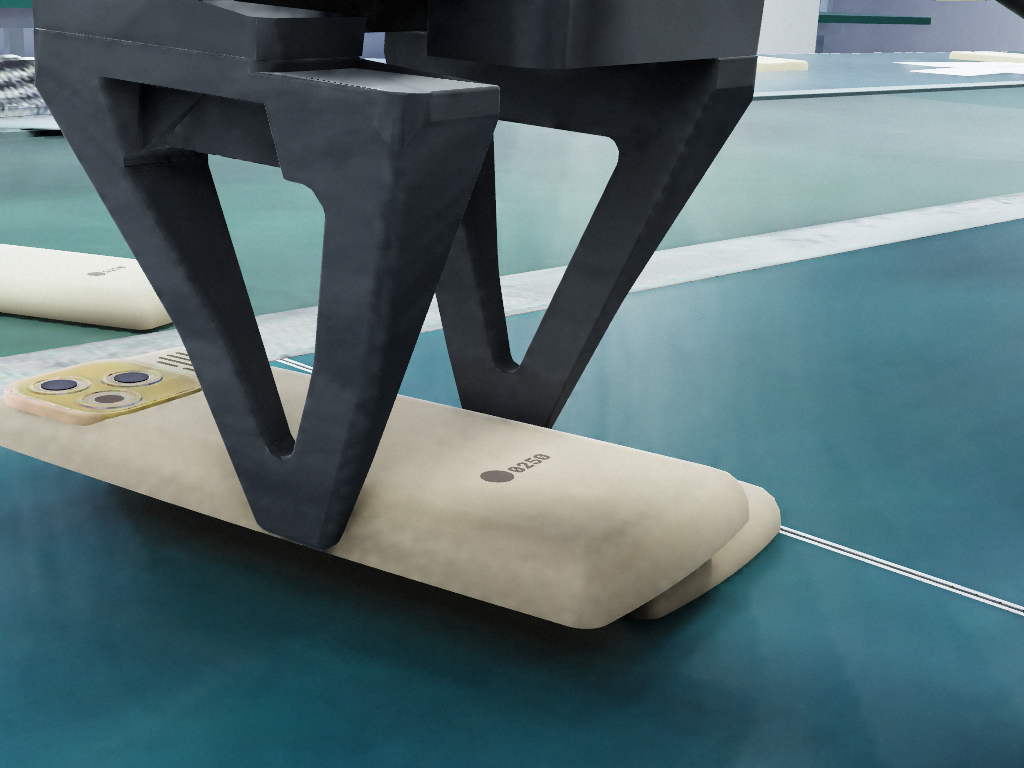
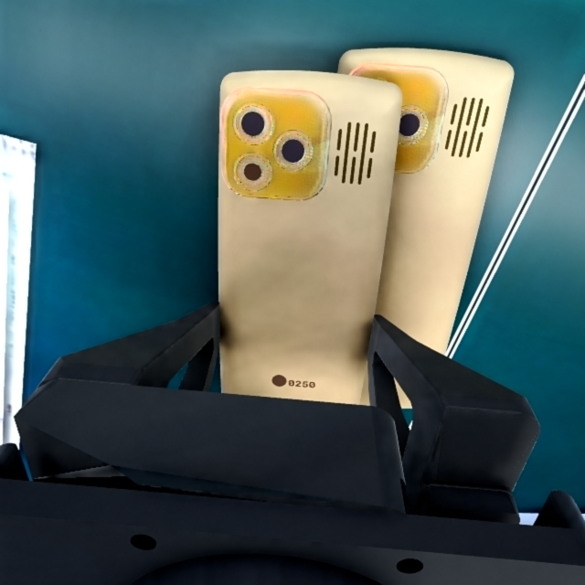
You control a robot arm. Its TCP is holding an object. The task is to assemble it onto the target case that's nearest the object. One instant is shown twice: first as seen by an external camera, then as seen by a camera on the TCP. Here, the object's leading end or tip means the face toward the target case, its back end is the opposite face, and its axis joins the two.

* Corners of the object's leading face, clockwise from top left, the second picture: (213, 65), (411, 77), (354, 434), (222, 424)
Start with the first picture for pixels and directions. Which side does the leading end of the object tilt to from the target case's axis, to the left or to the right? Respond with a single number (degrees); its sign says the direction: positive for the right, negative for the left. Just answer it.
1
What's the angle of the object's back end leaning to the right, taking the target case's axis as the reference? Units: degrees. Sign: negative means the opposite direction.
-1
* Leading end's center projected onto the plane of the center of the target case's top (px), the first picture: (342, 493)
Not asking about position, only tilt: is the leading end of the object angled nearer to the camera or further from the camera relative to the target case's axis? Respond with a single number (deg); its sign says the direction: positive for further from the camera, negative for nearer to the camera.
0
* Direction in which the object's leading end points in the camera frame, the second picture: [0.06, -0.48, 0.88]
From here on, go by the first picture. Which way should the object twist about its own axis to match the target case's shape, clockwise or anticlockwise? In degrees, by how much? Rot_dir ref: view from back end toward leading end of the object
1° anticlockwise
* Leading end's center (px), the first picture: (342, 475)
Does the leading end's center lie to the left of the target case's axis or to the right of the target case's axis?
Left
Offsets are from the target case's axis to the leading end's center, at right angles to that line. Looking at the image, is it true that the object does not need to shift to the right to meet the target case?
No
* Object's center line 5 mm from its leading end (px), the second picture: (297, 292)
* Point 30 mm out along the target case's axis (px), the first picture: (422, 290)
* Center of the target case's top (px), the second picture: (393, 268)
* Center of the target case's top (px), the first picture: (418, 439)
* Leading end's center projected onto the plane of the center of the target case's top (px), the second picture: (298, 281)
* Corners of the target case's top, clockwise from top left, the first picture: (102, 404), (254, 359), (765, 477), (654, 553)
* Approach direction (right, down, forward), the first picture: [-0.04, 0.96, 0.28]
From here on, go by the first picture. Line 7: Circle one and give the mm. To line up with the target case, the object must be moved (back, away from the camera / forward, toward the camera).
Back, away from the camera, 30.7 mm
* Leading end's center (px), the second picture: (297, 285)
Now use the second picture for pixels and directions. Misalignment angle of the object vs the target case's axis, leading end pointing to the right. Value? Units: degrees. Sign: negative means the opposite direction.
1
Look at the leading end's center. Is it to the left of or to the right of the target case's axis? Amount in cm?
3.37 cm left
